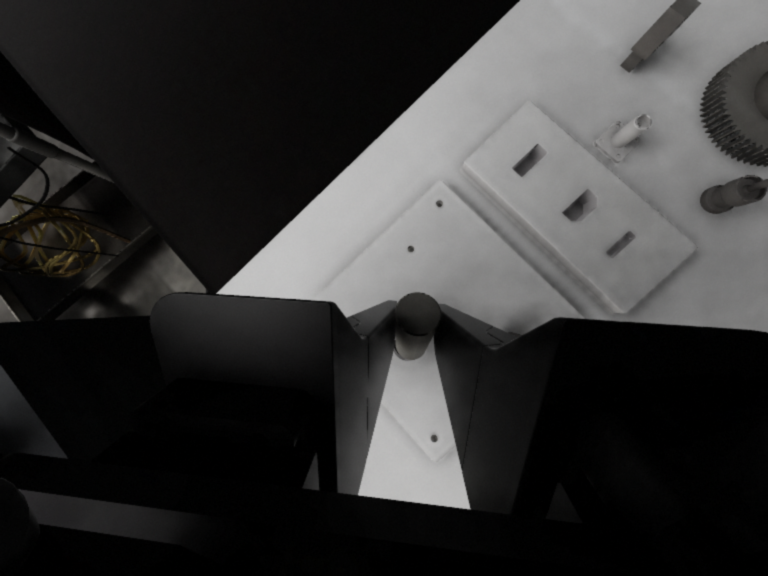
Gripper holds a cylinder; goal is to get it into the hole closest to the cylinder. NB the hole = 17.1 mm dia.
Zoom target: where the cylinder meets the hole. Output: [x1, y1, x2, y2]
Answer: [320, 270, 490, 440]
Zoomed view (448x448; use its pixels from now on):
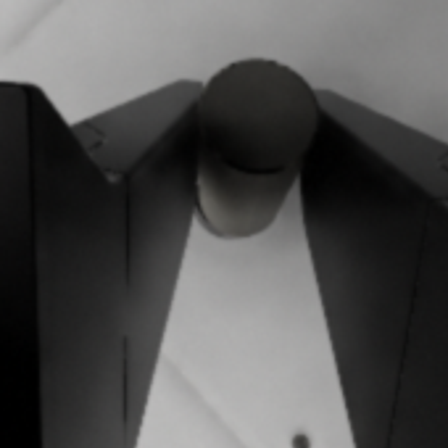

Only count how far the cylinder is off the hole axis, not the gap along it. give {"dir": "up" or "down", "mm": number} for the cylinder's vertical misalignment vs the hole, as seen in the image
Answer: {"dir": "up", "mm": 1.5}

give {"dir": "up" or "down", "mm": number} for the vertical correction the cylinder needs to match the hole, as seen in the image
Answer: {"dir": "down", "mm": 1.5}

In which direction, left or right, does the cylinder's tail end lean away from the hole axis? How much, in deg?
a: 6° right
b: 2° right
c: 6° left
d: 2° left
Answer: b

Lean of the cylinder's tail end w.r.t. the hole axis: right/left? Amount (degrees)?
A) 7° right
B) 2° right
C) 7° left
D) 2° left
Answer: B

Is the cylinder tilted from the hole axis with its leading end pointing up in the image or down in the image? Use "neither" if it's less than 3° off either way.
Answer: down

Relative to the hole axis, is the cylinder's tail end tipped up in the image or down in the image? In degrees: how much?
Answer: up, 21°

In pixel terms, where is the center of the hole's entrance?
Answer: (232, 197)

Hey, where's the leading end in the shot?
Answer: (239, 195)

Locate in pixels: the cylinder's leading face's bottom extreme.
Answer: (241, 237)

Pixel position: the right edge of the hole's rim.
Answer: (274, 198)

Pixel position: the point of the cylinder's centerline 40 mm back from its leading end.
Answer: (253, 134)

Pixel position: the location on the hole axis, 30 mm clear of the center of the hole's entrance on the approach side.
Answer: (232, 227)

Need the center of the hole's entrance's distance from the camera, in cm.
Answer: 14.3 cm

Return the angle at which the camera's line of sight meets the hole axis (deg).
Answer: 9°

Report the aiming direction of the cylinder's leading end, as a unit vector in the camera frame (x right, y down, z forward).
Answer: [0.05, 0.42, 0.91]

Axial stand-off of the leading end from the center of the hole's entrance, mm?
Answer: Hard to tell when looking along the axis: probably 0 to 12 mm. A look from the side would help.

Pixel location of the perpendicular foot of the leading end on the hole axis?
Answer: (232, 203)

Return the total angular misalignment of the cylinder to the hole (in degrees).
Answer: 22°
